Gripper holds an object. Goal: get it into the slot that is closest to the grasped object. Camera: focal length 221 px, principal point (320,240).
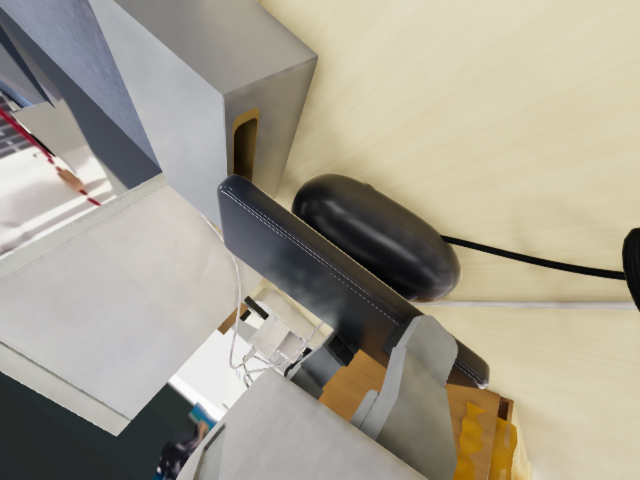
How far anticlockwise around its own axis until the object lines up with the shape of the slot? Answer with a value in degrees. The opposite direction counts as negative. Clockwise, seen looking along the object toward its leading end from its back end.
0
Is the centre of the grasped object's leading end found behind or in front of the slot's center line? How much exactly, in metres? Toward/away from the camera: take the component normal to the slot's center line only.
Behind, 0.0063 m
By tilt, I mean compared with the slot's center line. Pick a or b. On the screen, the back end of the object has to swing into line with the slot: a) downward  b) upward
a
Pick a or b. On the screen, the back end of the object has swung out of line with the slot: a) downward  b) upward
b
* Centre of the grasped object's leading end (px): (225,215)
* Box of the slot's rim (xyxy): [233, 115, 258, 221]
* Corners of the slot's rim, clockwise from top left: (234,128), (258,115), (247,210), (233,221)
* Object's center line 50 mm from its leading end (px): (300,271)
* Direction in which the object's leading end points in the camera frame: [-0.80, -0.60, -0.02]
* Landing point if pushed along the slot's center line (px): (221,211)
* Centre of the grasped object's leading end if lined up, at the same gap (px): (247,185)
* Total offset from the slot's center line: 0.0203 m
